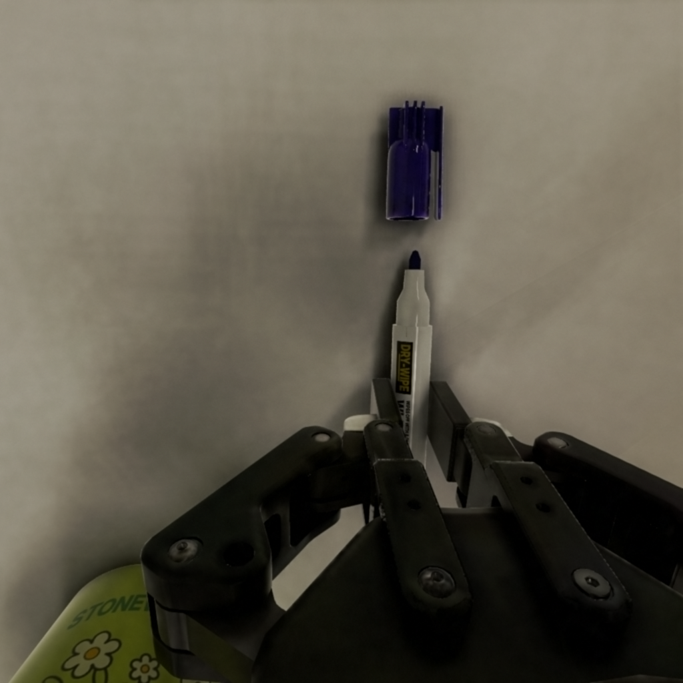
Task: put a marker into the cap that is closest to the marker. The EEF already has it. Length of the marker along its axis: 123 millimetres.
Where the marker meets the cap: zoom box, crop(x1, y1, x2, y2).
crop(340, 190, 470, 320)
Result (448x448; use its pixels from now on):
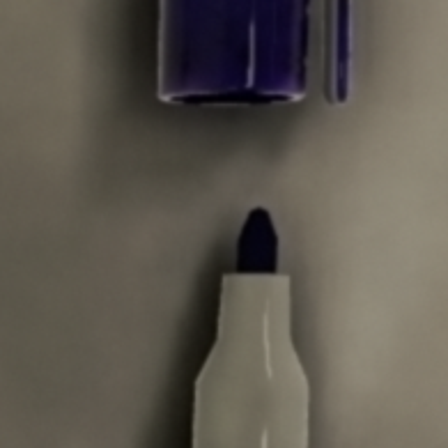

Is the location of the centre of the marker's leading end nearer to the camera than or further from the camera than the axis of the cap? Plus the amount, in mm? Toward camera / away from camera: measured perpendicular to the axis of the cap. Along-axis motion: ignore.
Can't tell exactly from this view: probably between 1.0 mm nearer and 9.0 mm further. A closer look or another angle would help.

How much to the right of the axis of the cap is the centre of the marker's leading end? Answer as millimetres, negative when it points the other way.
3.4

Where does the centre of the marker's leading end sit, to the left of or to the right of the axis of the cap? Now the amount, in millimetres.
right, 3.4 mm

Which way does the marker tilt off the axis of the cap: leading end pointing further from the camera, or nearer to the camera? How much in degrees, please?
further, 4°

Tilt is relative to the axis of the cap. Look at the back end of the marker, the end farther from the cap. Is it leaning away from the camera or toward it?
Toward it
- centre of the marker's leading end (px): (259, 206)
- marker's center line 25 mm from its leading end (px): (249, 434)
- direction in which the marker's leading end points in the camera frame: [0.02, -0.99, -0.12]
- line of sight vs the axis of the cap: 84°
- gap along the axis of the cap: 11.2 mm
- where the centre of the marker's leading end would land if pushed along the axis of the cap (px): (263, 100)
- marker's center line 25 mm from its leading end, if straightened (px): (250, 432)
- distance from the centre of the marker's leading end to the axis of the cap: 4.6 mm
